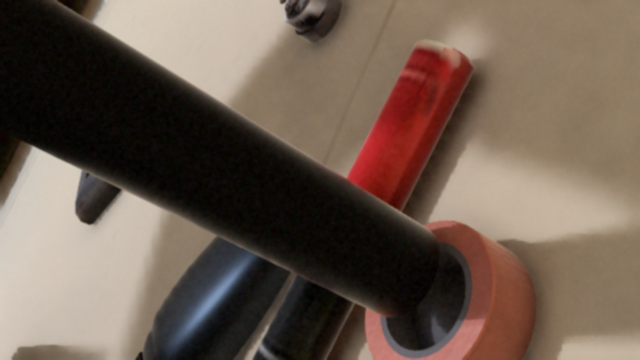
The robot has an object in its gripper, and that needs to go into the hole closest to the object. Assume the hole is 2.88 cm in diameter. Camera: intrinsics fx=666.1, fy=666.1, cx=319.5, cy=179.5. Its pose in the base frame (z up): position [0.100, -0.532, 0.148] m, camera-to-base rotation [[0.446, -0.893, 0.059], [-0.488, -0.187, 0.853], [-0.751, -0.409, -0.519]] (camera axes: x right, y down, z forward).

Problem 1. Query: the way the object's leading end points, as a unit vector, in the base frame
[-0.03, -0.01, -1.00]

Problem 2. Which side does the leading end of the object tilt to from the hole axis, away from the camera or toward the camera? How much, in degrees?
1° toward

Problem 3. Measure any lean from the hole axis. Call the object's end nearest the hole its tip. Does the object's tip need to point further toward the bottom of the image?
No

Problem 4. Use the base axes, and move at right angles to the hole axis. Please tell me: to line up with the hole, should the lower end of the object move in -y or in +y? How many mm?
7 mm -y

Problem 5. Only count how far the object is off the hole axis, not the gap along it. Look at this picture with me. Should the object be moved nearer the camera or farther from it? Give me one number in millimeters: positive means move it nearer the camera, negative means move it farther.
+7 mm

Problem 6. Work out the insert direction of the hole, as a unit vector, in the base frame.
[0.00, 0.00, -1.00]

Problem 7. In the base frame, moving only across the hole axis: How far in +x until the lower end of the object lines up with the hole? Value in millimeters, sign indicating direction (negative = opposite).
-4
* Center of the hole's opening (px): x=423, y=298
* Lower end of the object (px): x=402, y=270
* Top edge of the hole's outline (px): x=445, y=250
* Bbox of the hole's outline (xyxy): [385, 248, 465, 350]
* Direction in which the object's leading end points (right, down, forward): [0.74, 0.44, 0.51]
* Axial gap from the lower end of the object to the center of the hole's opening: 5 mm
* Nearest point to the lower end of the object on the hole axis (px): x=411, y=292
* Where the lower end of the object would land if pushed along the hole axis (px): x=414, y=276
